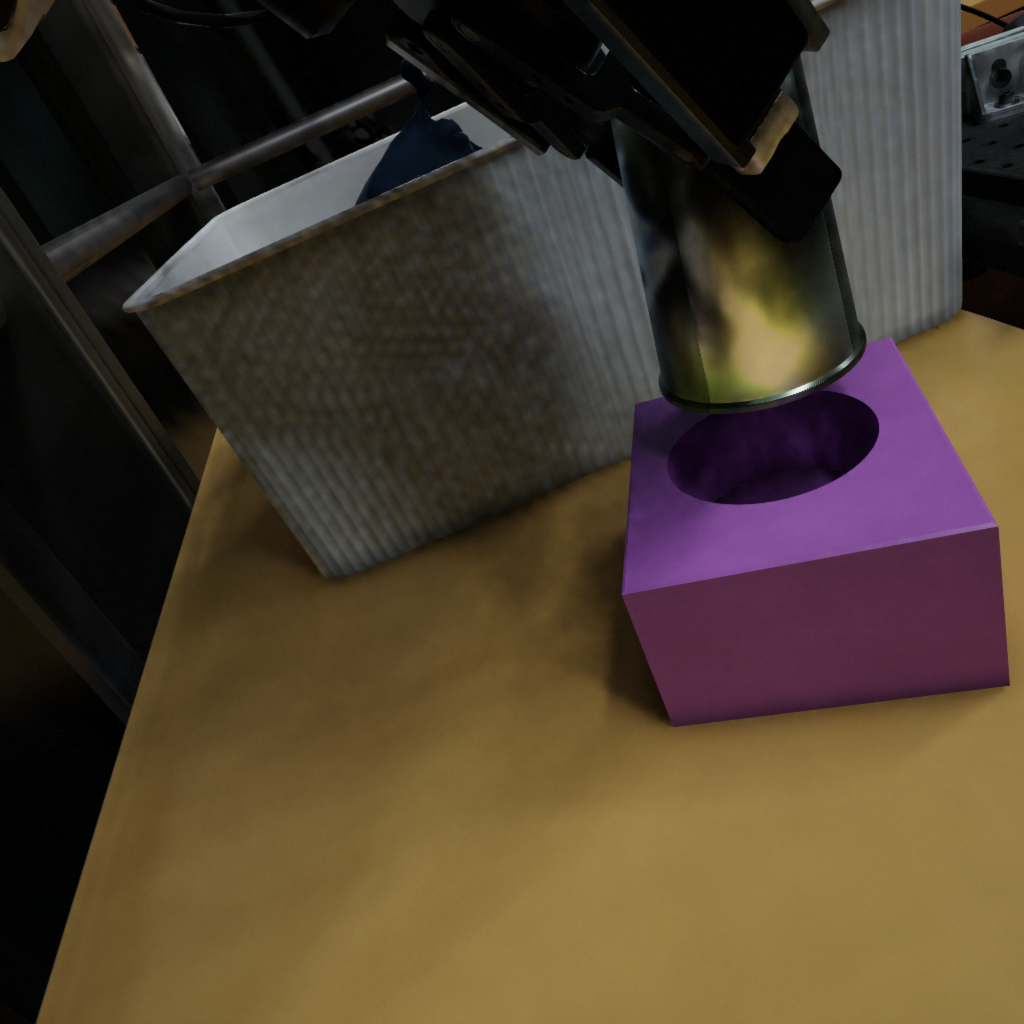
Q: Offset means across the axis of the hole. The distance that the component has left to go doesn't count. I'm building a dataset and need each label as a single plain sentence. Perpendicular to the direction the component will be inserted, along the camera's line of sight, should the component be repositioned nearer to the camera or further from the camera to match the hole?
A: It should be repositioned nearer to the camera.

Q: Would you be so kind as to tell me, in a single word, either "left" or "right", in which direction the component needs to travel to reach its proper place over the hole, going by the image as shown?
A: left

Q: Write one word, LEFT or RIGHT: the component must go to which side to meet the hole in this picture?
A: LEFT

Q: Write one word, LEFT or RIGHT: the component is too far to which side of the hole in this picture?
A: RIGHT
